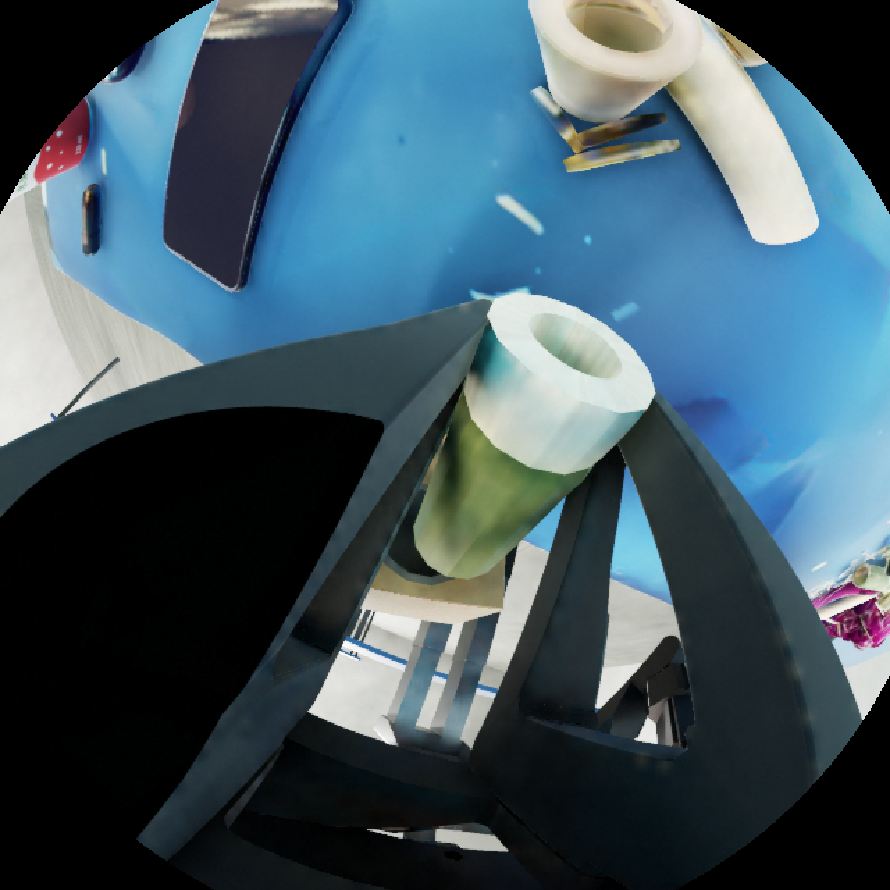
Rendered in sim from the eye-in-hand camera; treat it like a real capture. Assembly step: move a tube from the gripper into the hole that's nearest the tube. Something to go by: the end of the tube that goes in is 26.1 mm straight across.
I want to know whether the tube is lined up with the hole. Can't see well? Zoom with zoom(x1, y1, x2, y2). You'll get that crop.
zoom(270, 190, 730, 650)
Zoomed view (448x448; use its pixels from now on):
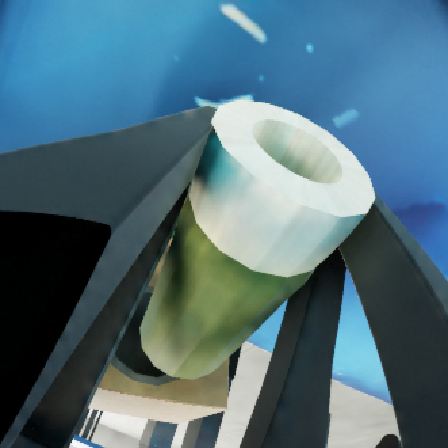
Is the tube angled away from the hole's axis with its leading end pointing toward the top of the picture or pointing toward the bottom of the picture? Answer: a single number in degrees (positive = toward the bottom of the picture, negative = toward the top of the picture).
+3
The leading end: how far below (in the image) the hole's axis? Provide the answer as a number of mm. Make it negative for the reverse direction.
+3.1
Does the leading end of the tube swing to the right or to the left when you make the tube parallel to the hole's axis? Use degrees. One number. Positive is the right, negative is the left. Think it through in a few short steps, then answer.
Leading end at [184, 336]
50 mm back along its center line: [260, 213]
If it were straight, that would be at [295, 233]
The difference has a component of 31.0 px to the left
At about 4.83 px/mm, that's 31.0 / 4.83 = 6.4 mm
Its rear end leans asin(6.4 / 50) = 7° that way, so its leading end points to the right
=> -7
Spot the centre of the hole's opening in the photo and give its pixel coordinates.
[151, 332]
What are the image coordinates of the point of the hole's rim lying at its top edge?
[153, 292]
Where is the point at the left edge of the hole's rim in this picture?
[106, 325]
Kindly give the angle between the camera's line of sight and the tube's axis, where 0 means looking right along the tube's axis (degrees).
29°
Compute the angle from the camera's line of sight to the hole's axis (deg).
27°
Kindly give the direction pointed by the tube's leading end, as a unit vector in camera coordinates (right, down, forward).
[-0.23, 0.61, 0.76]
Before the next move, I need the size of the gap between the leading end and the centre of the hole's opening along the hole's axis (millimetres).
8.3 mm
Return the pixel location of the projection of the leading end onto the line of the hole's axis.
[160, 322]
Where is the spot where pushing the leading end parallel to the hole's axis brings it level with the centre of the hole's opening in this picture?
[174, 345]
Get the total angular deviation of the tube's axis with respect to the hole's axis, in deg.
8°
